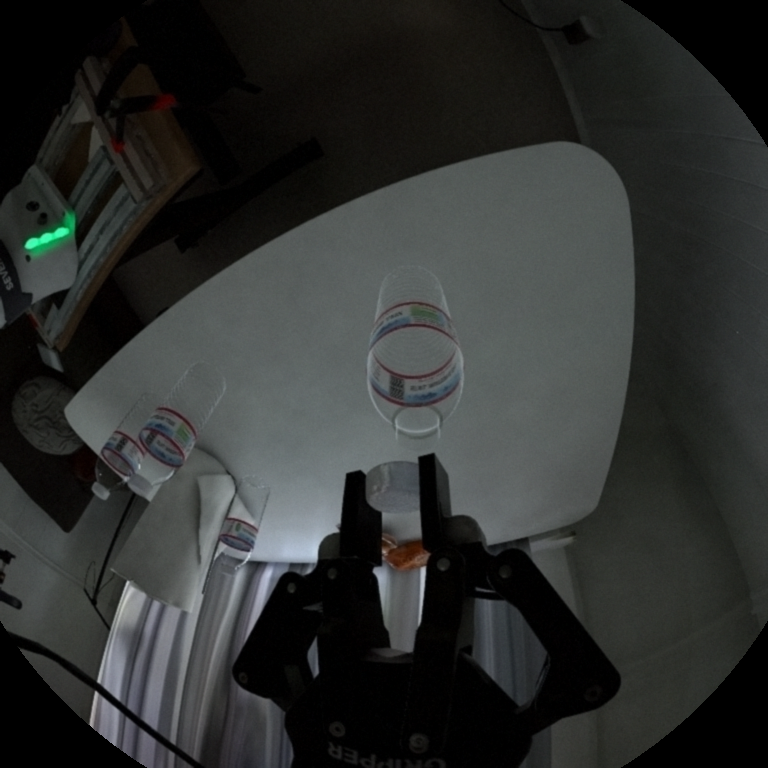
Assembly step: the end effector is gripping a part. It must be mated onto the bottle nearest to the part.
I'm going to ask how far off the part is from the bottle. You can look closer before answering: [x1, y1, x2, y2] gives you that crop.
[280, 350, 460, 530]
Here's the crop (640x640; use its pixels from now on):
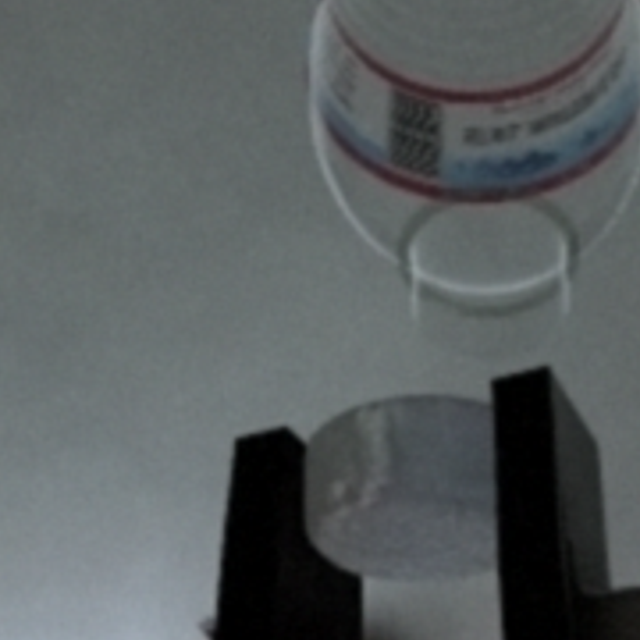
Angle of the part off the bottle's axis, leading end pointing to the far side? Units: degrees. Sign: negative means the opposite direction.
-5
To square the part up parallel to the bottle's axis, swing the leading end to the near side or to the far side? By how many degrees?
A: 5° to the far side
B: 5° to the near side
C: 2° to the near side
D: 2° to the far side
A
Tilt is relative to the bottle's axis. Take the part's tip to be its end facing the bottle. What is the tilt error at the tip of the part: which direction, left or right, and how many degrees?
Left, 2°
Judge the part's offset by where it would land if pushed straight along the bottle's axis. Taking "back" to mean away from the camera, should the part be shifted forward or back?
back
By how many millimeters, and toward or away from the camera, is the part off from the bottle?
6.5 mm toward the camera.
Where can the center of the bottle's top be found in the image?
(490, 308)
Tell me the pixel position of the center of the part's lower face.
(423, 454)
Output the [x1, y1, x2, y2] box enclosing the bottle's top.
[412, 253, 568, 358]
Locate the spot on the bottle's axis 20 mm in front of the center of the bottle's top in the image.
(493, 421)
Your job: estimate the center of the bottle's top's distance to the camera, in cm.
15.9 cm
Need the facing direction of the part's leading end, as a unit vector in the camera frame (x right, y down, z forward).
[0.01, -0.69, 0.72]
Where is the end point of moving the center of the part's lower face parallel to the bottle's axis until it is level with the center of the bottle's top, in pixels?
(427, 278)
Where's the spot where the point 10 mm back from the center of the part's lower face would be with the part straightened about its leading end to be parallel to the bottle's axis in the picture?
(421, 524)
